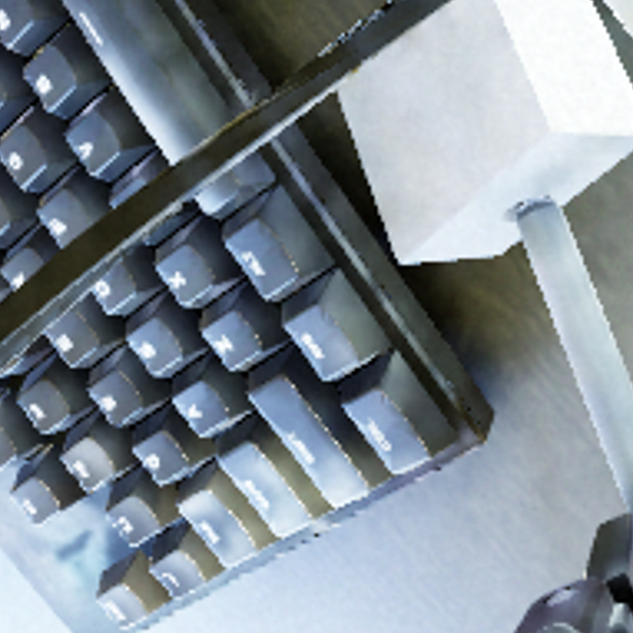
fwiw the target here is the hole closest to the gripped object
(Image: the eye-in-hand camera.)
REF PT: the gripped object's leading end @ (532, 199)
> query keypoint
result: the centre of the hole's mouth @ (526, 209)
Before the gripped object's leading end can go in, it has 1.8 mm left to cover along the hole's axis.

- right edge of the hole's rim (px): (551, 199)
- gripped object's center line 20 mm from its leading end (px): (571, 300)
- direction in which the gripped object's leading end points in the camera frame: [-0.36, -0.92, 0.17]
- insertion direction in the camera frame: [-0.37, -0.91, 0.17]
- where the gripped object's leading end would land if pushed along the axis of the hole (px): (528, 190)
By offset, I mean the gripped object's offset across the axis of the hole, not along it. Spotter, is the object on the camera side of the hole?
Yes
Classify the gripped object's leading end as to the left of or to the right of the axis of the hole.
right
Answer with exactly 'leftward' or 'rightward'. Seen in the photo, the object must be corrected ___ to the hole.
leftward
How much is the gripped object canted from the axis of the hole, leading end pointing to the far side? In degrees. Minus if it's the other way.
0
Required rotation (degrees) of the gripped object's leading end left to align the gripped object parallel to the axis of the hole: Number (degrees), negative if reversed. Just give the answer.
1
